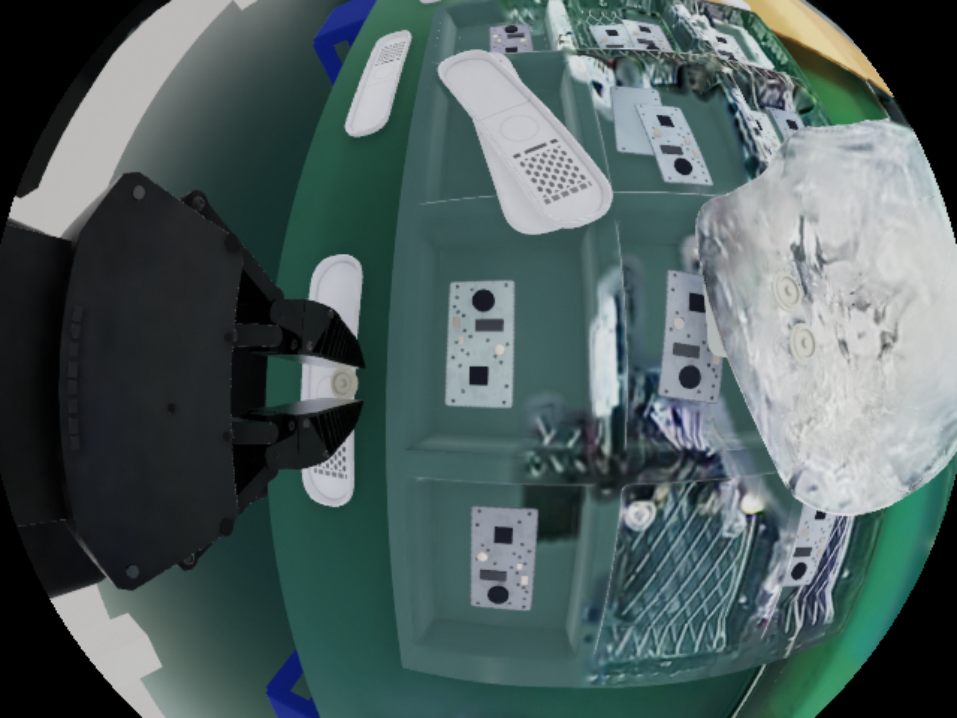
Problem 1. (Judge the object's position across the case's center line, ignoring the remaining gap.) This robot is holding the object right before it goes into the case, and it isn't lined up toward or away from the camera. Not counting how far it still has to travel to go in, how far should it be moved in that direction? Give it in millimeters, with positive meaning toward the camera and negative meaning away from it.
-14 mm

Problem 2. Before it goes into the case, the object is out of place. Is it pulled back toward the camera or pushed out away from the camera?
Pulled back

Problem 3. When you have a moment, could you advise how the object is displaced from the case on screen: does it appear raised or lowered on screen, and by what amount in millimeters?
Lowered, 2 mm

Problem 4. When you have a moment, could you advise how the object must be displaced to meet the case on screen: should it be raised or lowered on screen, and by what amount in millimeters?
Raised, 2 mm
